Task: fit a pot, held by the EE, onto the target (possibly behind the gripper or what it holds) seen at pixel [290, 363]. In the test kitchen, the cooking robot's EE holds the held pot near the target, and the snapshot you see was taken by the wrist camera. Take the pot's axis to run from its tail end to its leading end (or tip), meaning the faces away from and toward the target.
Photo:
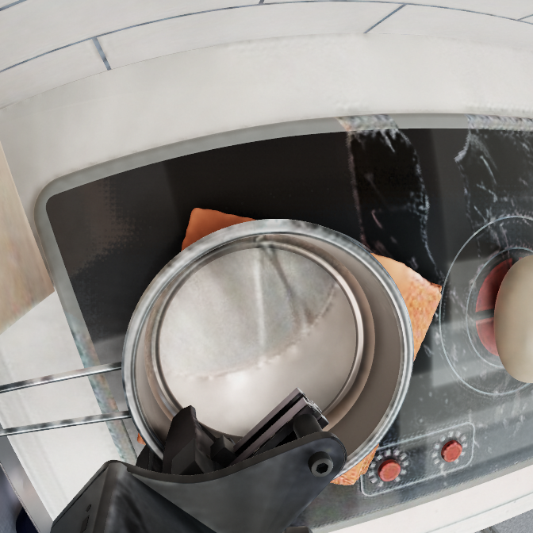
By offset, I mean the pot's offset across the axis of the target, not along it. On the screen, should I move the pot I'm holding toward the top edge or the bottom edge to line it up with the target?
bottom

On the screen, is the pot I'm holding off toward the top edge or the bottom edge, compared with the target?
top

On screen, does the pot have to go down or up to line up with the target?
Down

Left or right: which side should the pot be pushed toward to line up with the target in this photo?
right

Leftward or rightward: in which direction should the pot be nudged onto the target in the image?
Rightward

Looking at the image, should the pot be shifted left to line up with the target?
No
